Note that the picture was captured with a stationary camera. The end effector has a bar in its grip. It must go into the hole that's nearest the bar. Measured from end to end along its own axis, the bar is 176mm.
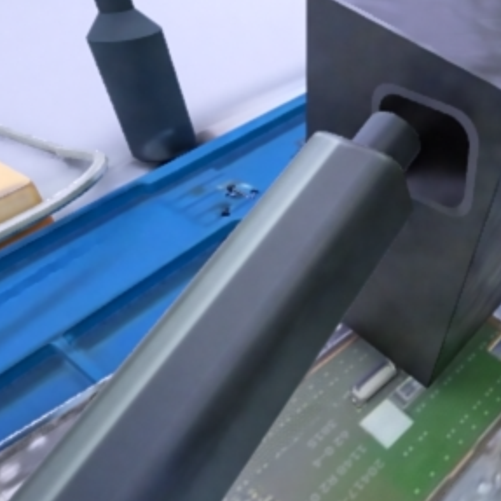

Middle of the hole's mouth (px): (421, 152)
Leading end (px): (396, 132)
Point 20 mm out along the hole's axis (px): (339, 208)
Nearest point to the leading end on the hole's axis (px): (411, 159)
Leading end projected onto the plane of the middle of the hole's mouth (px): (406, 126)
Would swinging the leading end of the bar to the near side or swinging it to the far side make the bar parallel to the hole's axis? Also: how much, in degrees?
9.4 deg to the far side
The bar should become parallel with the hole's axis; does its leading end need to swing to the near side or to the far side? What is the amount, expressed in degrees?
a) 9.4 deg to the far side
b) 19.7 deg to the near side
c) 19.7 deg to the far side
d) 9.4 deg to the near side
a
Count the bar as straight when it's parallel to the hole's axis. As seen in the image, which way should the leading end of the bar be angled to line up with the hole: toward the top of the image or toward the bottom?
bottom
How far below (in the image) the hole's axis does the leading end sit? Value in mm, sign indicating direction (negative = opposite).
-5.0
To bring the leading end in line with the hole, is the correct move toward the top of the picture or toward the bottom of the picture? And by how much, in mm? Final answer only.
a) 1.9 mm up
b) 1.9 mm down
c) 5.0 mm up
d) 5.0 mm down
d
